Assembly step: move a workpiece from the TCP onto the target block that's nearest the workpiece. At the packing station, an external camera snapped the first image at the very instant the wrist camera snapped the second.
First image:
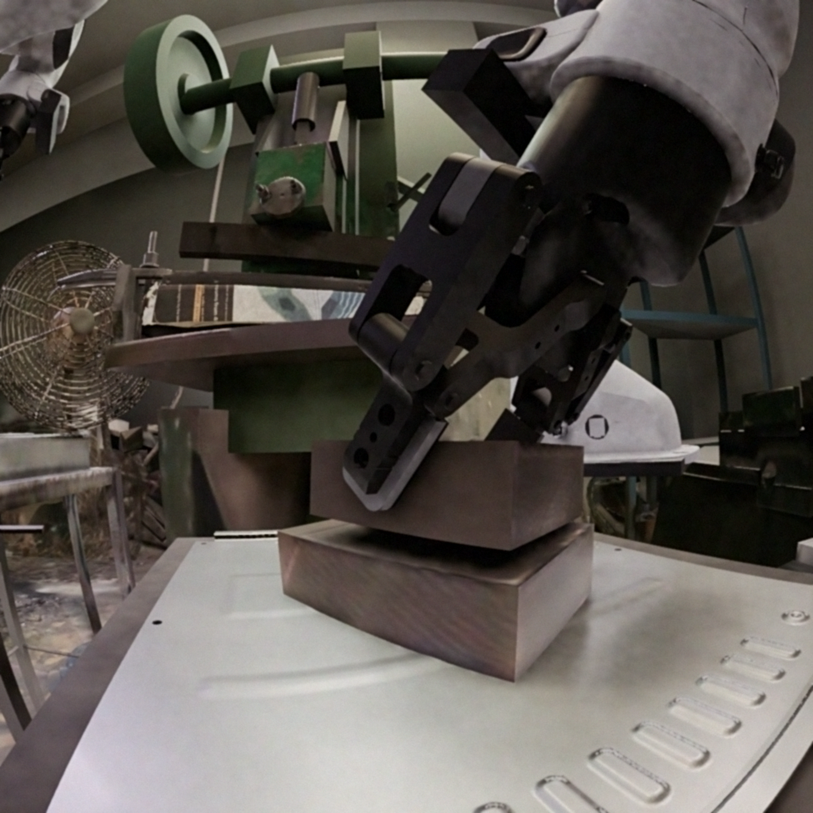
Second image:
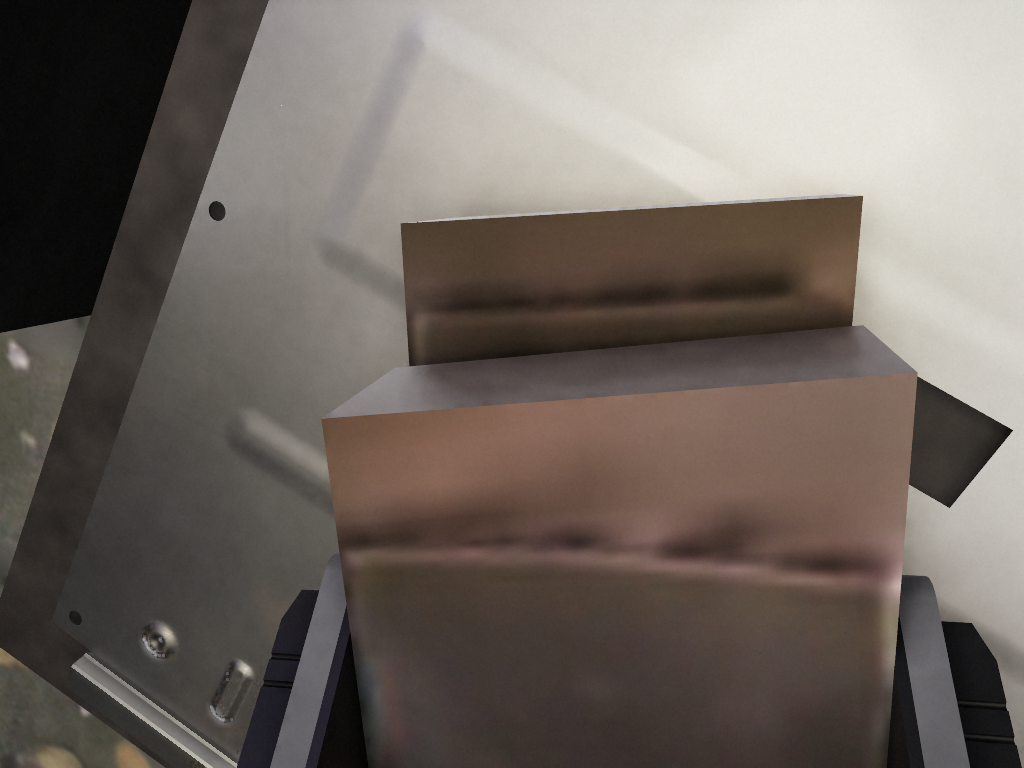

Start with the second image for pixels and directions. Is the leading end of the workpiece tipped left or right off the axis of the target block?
left
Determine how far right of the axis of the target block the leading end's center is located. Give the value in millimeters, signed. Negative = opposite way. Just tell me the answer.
+4.3
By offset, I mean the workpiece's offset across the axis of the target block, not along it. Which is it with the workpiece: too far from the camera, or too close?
Too far from the camera, 5.9 mm.
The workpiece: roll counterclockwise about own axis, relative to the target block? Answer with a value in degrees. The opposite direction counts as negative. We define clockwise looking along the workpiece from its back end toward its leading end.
+1.2
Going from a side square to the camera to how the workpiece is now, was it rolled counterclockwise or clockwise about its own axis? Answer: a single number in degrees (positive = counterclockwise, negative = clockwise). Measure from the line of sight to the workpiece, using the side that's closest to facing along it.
+9.0
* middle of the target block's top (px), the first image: [429, 532]
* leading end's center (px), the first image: [446, 518]
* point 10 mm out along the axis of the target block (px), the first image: [428, 509]
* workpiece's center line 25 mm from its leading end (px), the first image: [448, 456]
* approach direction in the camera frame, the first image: [0.04, 1.00, -0.07]
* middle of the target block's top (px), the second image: [612, 532]
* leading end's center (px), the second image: [619, 585]
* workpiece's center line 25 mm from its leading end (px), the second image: [606, 669]
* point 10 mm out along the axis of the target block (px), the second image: [603, 556]
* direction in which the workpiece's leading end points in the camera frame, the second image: [0.20, -0.25, 0.95]
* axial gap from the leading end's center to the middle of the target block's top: 6.4 mm
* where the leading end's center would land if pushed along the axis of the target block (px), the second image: [624, 568]
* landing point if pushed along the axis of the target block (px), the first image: [446, 533]
